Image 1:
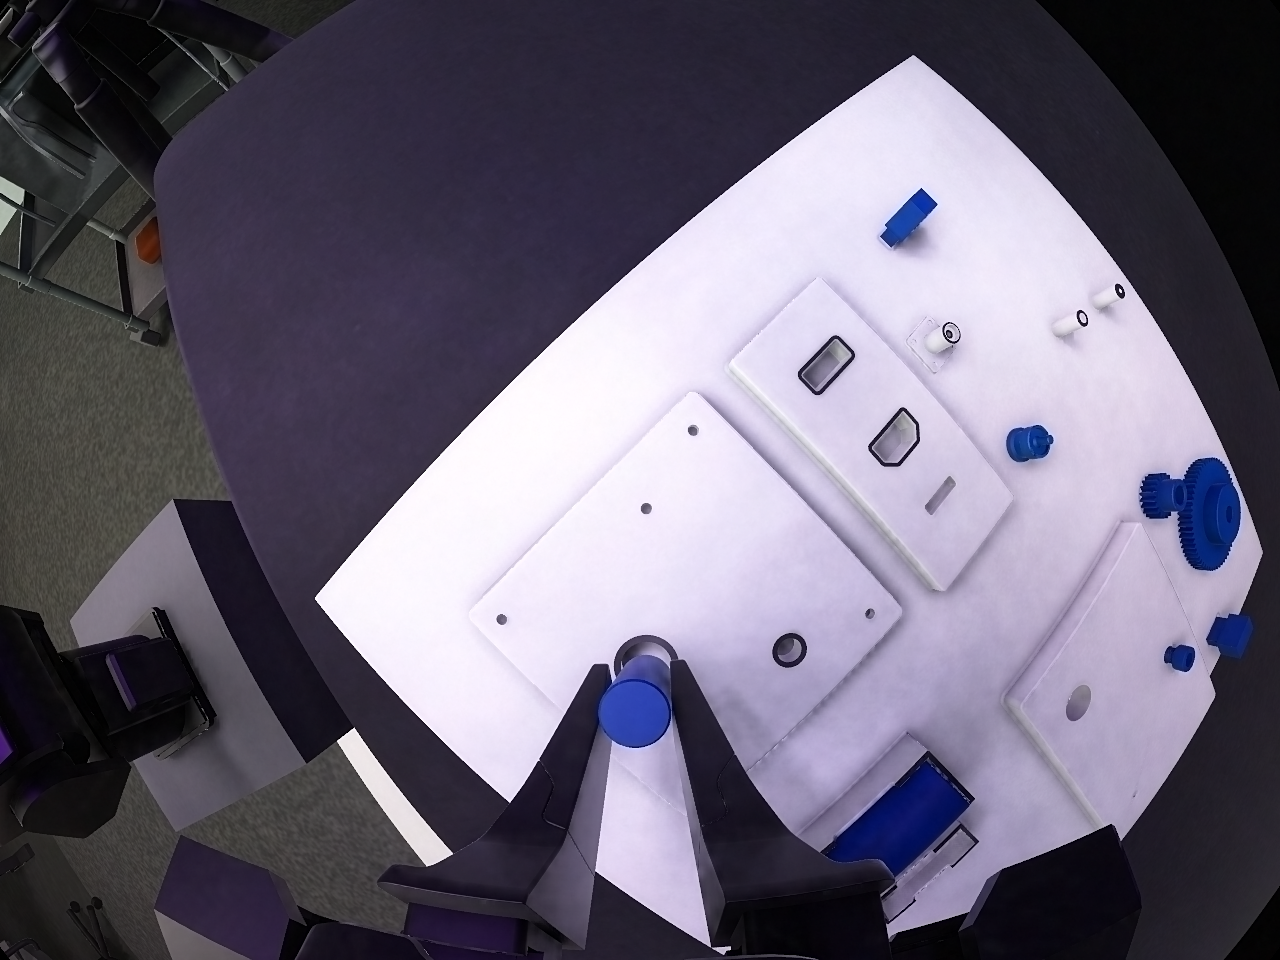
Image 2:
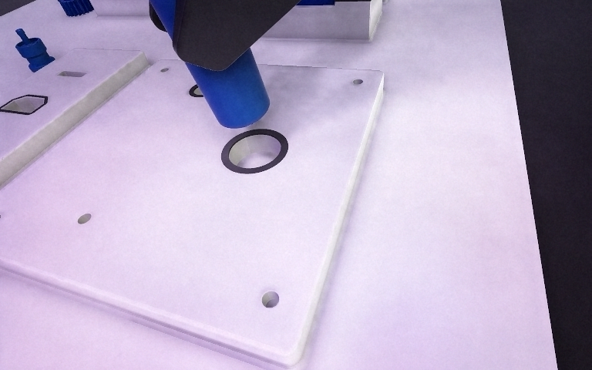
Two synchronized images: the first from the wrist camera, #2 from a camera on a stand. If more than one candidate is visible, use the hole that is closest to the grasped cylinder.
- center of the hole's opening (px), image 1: [646, 666]
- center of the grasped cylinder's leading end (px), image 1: [646, 680]
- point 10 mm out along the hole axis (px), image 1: [646, 675]
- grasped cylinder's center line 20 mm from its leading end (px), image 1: [642, 691]
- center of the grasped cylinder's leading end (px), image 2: [243, 109]
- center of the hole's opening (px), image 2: [254, 149]
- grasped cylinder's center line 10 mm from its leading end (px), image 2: [230, 81]
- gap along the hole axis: 15 mm
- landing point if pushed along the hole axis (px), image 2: [254, 150]
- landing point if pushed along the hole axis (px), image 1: [645, 666]
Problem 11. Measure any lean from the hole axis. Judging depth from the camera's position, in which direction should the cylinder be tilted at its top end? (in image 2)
Away from the camera's position
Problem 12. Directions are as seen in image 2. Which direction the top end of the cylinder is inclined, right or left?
It is inclined to the left.
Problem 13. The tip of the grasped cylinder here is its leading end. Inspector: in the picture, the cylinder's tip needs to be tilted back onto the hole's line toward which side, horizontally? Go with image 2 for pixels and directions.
Left
